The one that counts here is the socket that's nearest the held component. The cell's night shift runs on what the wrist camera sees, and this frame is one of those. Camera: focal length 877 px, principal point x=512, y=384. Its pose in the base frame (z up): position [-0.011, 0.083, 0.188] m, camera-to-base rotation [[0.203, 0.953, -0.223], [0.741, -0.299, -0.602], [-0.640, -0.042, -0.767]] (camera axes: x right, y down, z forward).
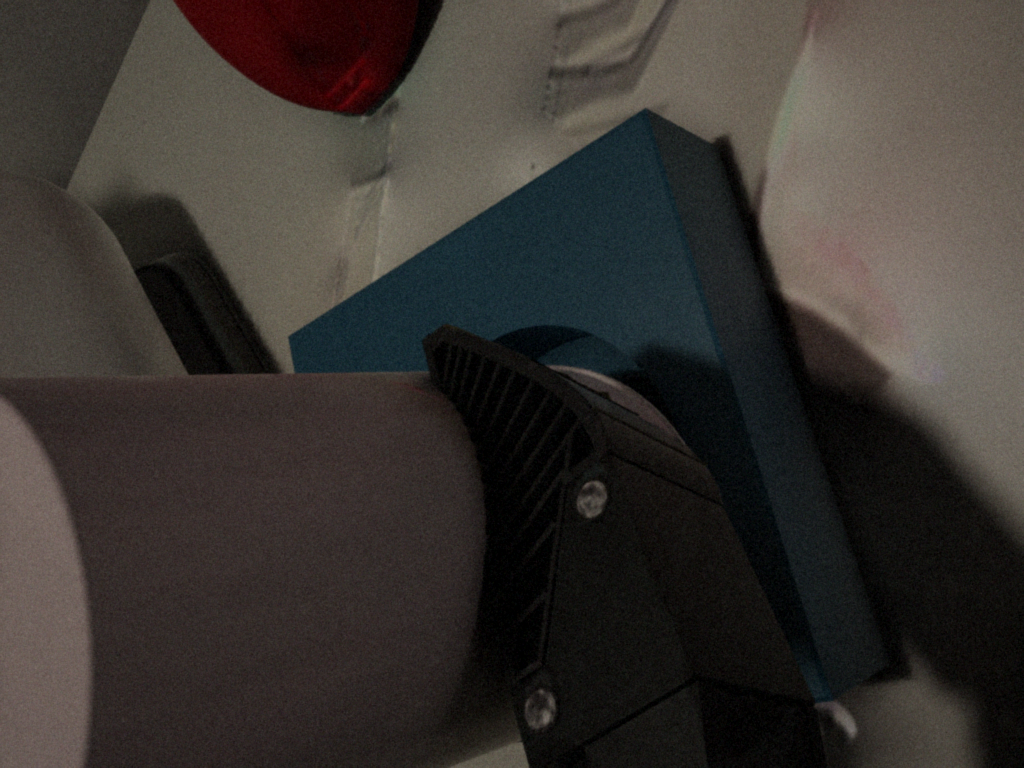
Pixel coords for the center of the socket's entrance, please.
x=539, y=493
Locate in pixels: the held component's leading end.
x=553, y=536
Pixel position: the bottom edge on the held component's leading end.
x=575, y=715
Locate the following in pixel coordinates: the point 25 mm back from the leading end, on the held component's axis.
x=485, y=548
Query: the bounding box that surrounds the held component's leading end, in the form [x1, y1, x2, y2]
[421, 366, 717, 712]
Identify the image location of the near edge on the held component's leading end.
x=717, y=519
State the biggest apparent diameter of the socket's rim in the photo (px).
343
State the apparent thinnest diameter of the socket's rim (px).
268
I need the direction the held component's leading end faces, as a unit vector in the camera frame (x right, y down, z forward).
[0.56, 0.05, 0.83]
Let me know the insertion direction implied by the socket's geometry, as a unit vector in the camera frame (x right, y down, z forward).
[0.64, 0.04, 0.77]
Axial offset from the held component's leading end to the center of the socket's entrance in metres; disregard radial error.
0.0039 m
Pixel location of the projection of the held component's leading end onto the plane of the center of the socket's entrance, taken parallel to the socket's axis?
x=564, y=534
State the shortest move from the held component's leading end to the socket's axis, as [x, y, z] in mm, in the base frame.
[-10.0, -4.2, 0.0]
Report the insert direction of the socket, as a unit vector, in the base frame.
[0.00, 0.00, -1.00]
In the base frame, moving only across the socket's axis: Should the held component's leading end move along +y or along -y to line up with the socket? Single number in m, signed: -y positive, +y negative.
+0.0042
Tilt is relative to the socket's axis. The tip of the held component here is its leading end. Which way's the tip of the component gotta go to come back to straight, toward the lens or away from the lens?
Toward
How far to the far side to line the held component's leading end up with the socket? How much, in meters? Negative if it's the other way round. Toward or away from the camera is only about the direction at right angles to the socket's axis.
+0.0053
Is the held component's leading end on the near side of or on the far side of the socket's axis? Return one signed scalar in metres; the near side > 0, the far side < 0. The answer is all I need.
+0.0053
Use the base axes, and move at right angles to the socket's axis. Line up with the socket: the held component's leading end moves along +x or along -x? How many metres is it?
0.0100 m -x
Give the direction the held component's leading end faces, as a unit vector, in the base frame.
[-0.02, -0.10, -0.99]
